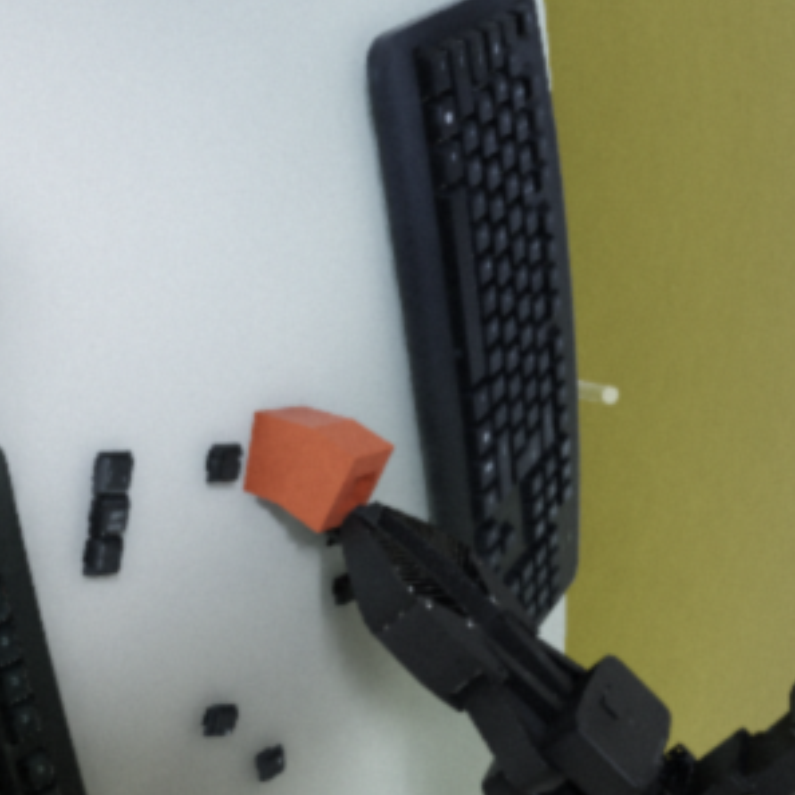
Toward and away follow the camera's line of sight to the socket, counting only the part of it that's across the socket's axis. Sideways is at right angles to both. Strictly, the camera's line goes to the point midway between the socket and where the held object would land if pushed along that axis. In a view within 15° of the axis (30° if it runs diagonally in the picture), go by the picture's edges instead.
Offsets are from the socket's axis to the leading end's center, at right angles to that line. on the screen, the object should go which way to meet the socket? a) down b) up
b

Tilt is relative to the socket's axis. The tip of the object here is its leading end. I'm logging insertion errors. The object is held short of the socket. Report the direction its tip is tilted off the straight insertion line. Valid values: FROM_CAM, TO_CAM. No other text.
TO_CAM

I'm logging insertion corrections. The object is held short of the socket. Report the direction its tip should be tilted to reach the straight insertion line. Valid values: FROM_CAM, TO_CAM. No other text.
FROM_CAM
